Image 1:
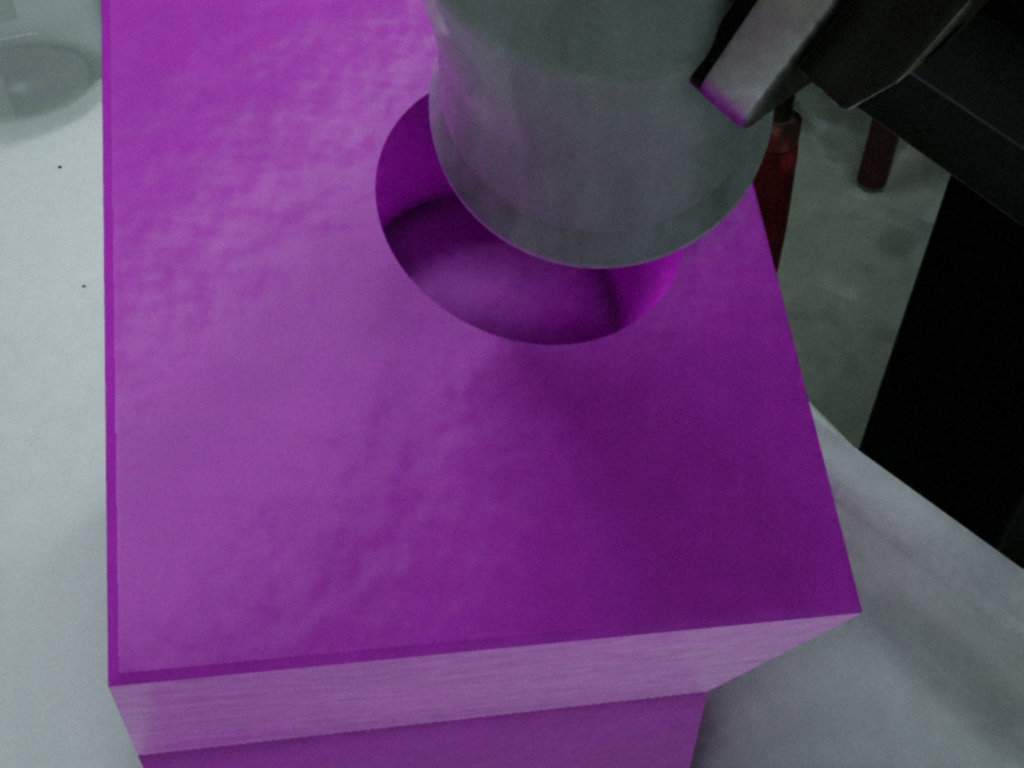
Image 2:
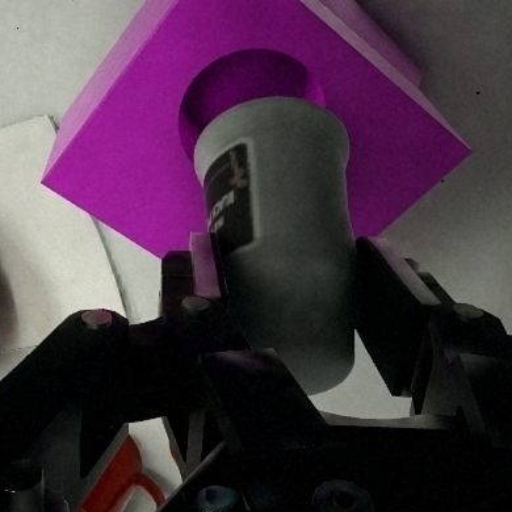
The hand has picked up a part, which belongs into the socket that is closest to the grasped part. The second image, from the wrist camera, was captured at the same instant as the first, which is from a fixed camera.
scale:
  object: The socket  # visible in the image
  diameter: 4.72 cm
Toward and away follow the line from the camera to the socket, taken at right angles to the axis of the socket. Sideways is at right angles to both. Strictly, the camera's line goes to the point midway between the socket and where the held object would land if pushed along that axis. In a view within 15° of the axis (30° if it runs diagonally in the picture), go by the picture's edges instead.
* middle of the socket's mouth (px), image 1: (534, 201)
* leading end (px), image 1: (599, 107)
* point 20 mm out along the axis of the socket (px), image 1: (569, 120)
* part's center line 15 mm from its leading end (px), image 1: (602, 56)
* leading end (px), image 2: (269, 152)
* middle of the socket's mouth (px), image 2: (251, 122)
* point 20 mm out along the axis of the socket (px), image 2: (258, 149)
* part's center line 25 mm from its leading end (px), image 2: (276, 221)
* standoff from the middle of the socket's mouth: 24.9 mm
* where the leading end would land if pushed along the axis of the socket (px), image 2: (260, 119)
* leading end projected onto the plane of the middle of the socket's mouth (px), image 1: (552, 210)

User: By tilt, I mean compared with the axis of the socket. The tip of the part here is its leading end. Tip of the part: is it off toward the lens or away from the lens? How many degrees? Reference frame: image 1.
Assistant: Away from the lens, 19°

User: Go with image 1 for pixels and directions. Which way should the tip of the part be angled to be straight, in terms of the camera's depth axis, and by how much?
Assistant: Toward the camera, 19°

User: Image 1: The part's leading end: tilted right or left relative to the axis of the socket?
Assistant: right

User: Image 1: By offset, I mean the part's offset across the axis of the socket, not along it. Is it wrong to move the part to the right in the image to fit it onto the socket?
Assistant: Yes

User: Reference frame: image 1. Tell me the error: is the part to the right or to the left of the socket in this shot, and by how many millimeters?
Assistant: To the right, 3.0 millimeters

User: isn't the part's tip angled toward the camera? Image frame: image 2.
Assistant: yes
